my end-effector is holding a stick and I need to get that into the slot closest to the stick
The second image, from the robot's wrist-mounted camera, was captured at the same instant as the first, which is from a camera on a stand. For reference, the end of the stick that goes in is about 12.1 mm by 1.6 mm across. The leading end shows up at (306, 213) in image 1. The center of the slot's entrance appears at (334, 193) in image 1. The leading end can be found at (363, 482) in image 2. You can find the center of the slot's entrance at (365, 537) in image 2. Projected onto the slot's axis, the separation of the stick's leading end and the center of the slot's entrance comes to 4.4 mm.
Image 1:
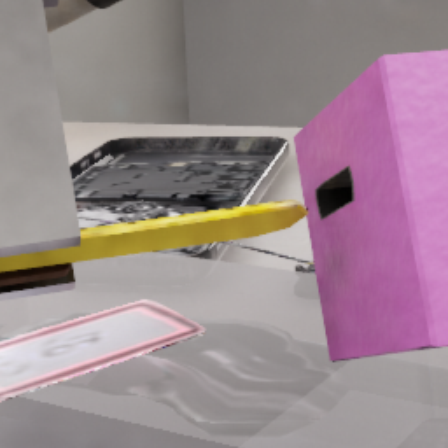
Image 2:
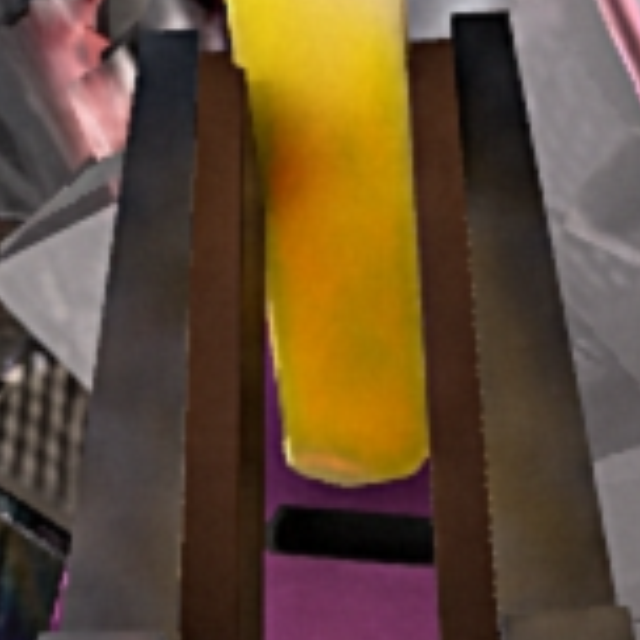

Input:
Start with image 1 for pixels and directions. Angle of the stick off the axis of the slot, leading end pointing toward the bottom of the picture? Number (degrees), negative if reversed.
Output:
-1
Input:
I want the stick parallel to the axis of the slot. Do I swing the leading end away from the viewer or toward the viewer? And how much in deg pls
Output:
0°
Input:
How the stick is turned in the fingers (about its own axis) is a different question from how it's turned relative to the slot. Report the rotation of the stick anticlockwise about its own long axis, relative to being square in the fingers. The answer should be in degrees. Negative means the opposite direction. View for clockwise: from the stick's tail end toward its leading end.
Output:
-2
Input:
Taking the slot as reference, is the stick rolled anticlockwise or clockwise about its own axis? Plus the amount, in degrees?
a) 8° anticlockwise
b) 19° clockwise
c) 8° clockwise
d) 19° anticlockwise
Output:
a
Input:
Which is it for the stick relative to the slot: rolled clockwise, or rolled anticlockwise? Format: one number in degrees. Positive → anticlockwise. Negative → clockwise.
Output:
8
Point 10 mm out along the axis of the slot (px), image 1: (264, 201)
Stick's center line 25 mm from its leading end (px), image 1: (125, 236)
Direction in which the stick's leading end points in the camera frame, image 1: [0.98, -0.11, 0.17]
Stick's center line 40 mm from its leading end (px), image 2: (324, 143)
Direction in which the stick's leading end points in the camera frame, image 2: [0.07, 0.76, 0.64]
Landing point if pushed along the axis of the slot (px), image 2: (367, 512)
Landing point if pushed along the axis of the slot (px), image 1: (337, 210)
